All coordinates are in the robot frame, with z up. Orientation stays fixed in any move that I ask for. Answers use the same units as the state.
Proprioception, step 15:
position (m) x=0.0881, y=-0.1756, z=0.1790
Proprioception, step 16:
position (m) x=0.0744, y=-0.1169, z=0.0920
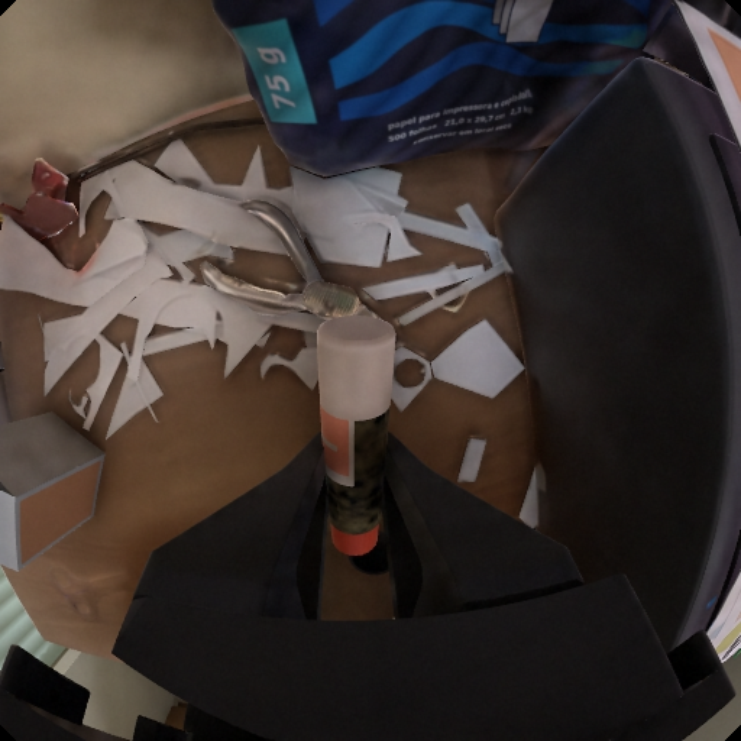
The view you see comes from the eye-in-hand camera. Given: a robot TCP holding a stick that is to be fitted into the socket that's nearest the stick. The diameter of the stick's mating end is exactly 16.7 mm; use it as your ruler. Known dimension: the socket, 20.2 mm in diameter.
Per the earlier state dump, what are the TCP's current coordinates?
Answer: x=0.0744, y=-0.1169, z=0.0920
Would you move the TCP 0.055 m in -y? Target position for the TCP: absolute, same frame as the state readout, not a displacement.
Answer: x=0.0744, y=-0.1719, z=0.0920
